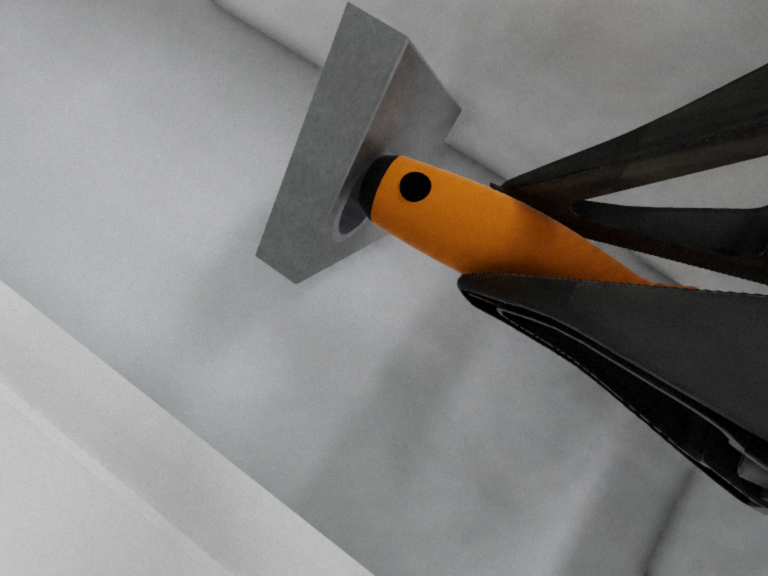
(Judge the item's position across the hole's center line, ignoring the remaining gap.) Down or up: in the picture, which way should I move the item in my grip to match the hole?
down
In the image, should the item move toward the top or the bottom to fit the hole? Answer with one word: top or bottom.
bottom
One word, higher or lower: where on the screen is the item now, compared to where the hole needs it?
higher
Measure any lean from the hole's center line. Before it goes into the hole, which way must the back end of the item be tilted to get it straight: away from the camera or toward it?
The back end must be tilted 2° away from the camera.
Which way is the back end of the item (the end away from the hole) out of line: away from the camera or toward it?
Toward it
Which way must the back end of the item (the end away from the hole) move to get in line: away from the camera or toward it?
Away from the camera
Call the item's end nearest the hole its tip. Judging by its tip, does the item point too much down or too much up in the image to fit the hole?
down
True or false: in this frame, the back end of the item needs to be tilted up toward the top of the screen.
False
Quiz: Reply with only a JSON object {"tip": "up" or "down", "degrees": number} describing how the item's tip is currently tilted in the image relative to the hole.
{"tip": "down", "degrees": 7}
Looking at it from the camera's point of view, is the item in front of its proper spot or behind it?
front
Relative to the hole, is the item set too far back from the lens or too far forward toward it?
Too far forward toward the lens, 7.5 mm.
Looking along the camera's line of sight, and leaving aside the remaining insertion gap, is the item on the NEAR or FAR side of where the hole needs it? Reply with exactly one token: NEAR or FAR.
NEAR
